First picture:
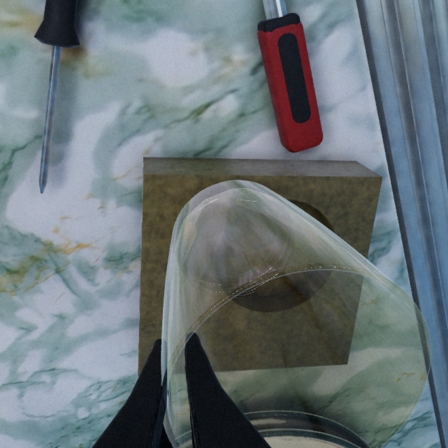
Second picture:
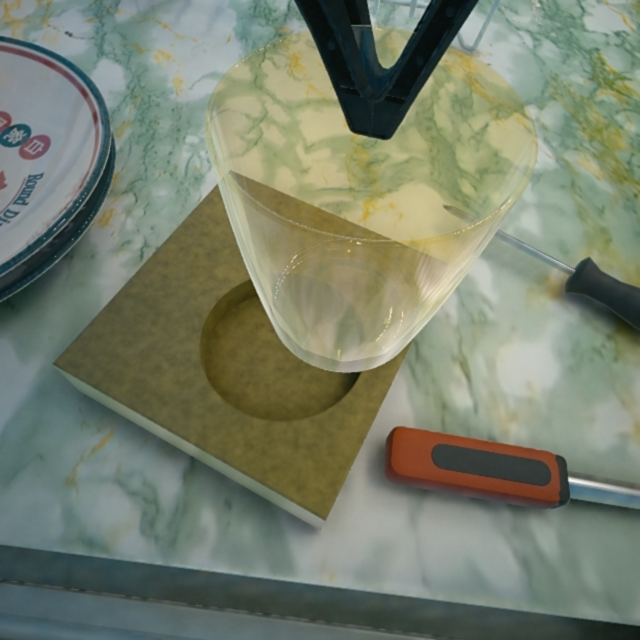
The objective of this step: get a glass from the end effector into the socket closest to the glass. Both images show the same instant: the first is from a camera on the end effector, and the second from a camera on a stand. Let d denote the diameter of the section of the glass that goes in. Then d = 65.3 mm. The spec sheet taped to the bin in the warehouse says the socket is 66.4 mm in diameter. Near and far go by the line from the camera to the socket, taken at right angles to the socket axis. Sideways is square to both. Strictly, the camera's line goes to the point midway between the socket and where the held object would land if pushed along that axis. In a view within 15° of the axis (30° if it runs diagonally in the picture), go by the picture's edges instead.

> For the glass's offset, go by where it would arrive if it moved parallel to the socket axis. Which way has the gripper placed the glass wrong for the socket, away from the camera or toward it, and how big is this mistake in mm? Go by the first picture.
Toward the camera, 24.9 mm.
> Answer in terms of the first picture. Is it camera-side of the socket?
Yes.
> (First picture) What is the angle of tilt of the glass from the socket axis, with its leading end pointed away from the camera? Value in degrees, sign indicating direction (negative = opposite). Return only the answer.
-1
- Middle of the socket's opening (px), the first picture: (277, 258)
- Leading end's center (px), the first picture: (232, 235)
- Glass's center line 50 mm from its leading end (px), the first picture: (260, 298)
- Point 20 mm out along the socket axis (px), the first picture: (290, 280)
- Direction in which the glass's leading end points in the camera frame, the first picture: [-0.14, -0.28, 0.95]
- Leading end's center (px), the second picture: (343, 307)
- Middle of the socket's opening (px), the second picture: (283, 340)
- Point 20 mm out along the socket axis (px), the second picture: (283, 314)
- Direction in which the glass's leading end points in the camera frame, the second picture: [-0.04, 0.50, 0.86]
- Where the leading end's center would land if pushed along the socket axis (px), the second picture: (343, 308)
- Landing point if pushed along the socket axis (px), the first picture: (231, 234)
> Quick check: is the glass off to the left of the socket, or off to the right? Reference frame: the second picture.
It's off to the right.
